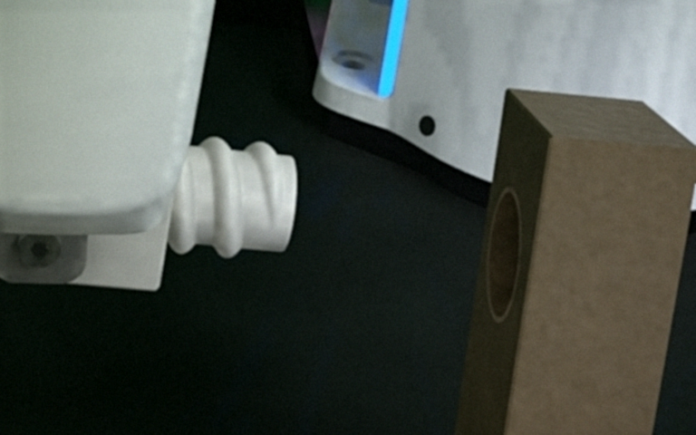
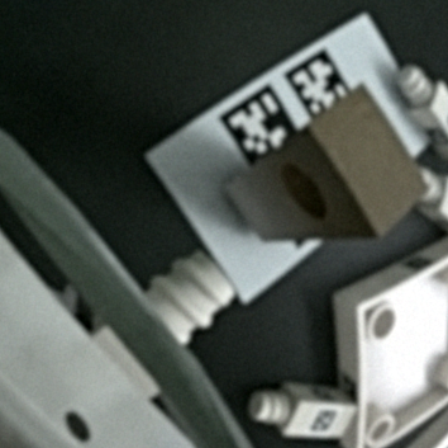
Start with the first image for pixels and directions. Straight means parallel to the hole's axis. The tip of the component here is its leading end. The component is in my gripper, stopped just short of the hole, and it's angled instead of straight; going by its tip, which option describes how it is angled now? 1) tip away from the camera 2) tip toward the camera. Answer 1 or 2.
1
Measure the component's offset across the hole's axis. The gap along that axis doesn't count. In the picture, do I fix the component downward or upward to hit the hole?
Fix it downward in the picture.
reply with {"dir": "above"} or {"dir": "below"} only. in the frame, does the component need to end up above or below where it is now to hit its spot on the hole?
{"dir": "below"}
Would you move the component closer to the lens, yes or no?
No
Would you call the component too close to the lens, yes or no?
Yes
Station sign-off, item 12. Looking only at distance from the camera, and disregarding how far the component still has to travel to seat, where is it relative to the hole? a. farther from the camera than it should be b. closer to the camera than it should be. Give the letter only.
b
